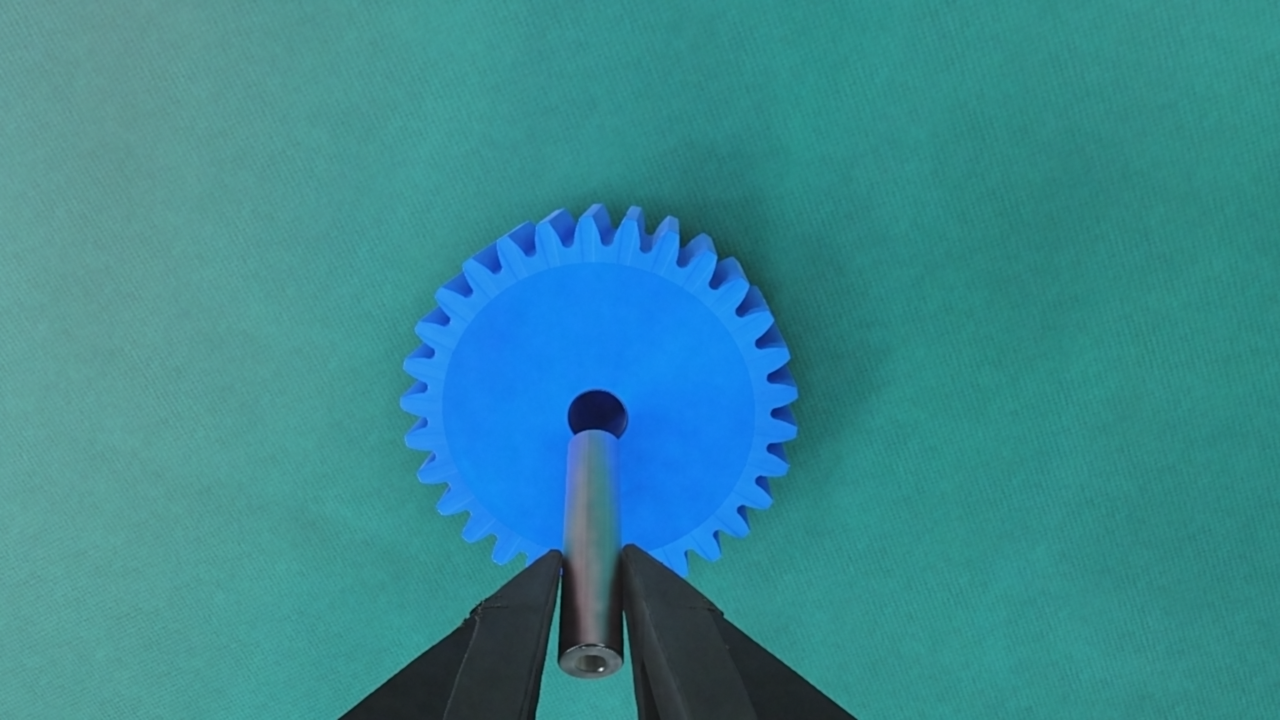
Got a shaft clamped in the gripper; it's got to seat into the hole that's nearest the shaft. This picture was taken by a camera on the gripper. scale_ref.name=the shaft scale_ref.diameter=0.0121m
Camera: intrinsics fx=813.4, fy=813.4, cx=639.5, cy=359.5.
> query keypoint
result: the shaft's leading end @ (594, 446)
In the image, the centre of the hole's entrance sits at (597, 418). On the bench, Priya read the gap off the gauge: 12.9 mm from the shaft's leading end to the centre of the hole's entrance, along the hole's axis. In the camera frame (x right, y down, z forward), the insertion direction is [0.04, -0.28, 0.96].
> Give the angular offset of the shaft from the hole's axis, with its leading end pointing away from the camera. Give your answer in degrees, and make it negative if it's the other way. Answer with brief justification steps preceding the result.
Leading end at (594, 446)
50 mm back along its center line: (591, 646)
If it were straight, that would be at (567, 558)
The difference has a component of 95.2 px away from the camera
At about 4.94 px/mm, that's 95.2 / 4.94 = 19.3 mm
Its tail end leans asin(19.3 / 50) = 23° that way, so its leading end points towards the camera
Answer: -23
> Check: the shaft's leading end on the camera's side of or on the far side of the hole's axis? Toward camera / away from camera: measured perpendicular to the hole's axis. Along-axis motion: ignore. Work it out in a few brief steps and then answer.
Leading end at (594, 446), hole at (597, 418)
Gap along the axis ≈ 12.9 mm
Pushed straight in, it lands at (599, 426)
Its miss has a component of 8.2 px away from the camera
Scale that way ≈ 3.82 px/mm
Offset = 8.2 / 3.82 = 2.1 mm
Answer: Far side
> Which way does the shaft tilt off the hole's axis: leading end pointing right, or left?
Left
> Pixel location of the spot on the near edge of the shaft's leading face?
(600, 429)
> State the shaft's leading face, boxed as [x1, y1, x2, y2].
[568, 428, 620, 464]
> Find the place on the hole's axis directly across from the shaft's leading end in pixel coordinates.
(592, 437)
